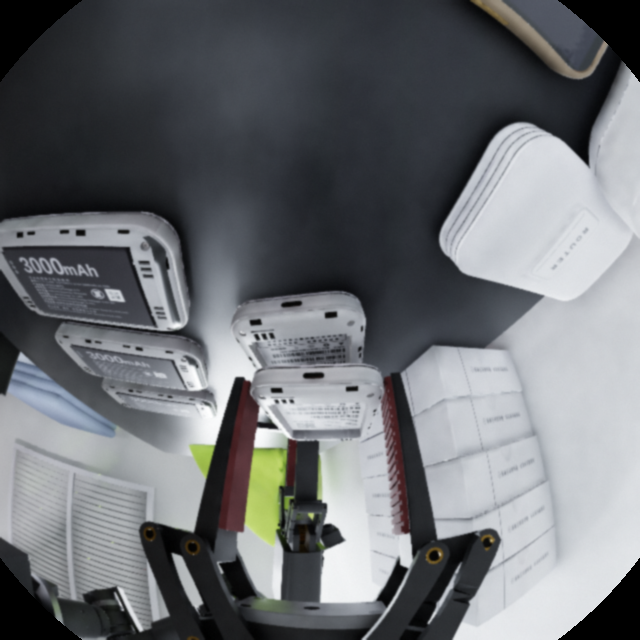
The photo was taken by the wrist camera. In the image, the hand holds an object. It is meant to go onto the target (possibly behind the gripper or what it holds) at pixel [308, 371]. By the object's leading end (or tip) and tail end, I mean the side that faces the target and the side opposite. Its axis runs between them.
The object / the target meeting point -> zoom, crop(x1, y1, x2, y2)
crop(190, 260, 420, 490)
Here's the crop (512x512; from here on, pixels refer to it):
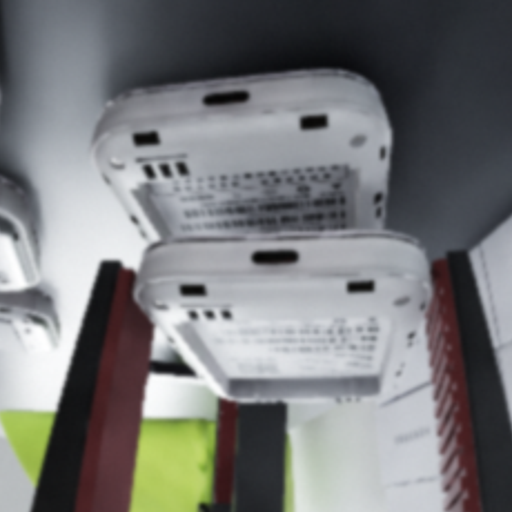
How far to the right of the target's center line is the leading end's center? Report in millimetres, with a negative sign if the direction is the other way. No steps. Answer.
7
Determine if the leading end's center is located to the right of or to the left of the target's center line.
Right
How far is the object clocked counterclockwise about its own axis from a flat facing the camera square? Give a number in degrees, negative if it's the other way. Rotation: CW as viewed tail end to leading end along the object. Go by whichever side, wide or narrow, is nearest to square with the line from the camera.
4
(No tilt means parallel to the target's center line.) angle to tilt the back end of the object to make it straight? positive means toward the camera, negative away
-2°
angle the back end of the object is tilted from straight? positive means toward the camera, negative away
+2°
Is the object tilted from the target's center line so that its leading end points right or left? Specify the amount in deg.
3 deg right
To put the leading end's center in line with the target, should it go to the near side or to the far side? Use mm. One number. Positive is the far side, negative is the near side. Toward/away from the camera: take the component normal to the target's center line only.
-17
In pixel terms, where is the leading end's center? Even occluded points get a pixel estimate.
x=295, y=316
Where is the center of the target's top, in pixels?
x=263, y=248
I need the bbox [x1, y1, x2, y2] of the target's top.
[85, 120, 381, 315]
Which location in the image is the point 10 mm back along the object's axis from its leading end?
x=295, y=350
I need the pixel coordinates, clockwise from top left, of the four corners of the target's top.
x=85, y=149, x=381, y=120, x=368, y=302, x=199, y=315
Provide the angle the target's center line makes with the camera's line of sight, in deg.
66
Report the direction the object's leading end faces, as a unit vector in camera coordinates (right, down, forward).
[0.00, -0.80, 0.60]
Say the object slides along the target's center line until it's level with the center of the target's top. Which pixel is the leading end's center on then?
x=292, y=270
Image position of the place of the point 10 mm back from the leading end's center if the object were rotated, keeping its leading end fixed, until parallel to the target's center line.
x=297, y=351
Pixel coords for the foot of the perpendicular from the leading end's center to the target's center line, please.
x=265, y=297
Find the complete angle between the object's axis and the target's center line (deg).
4
